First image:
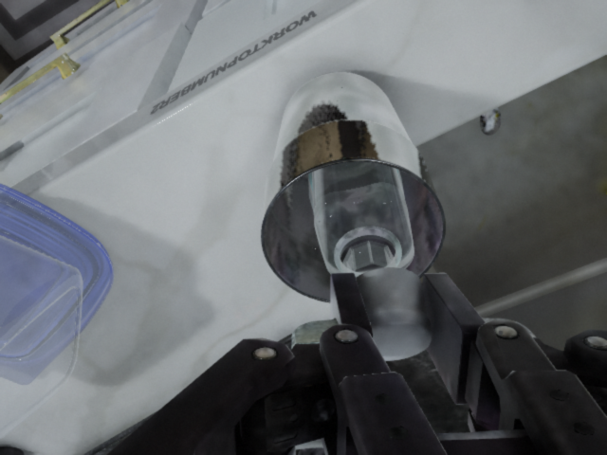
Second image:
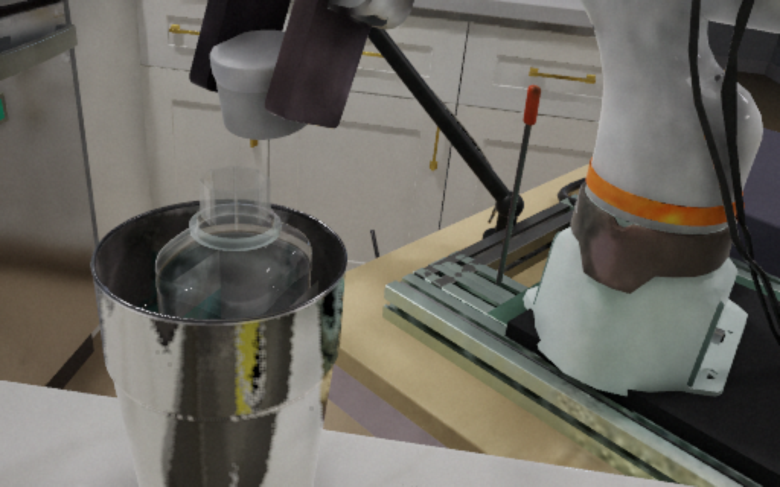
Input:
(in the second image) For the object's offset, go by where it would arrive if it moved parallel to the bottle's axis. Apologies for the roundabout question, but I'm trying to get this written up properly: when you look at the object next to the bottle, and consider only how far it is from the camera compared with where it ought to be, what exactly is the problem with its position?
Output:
It's too far from the camera
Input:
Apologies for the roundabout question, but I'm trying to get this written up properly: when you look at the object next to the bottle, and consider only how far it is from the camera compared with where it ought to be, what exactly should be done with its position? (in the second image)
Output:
Move it closer to the camera
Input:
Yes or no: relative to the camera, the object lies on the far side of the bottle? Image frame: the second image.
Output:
Yes
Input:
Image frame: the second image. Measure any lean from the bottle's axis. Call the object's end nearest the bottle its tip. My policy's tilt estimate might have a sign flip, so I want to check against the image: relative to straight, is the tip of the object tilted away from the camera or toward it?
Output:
The tip is tilted away from the camera.
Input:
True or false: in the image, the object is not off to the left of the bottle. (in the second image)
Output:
True
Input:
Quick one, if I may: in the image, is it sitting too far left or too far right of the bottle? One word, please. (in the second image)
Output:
right
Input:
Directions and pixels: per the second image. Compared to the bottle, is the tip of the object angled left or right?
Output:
Right.
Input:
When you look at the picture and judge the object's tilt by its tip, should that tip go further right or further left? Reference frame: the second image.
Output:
The tip should go further left.
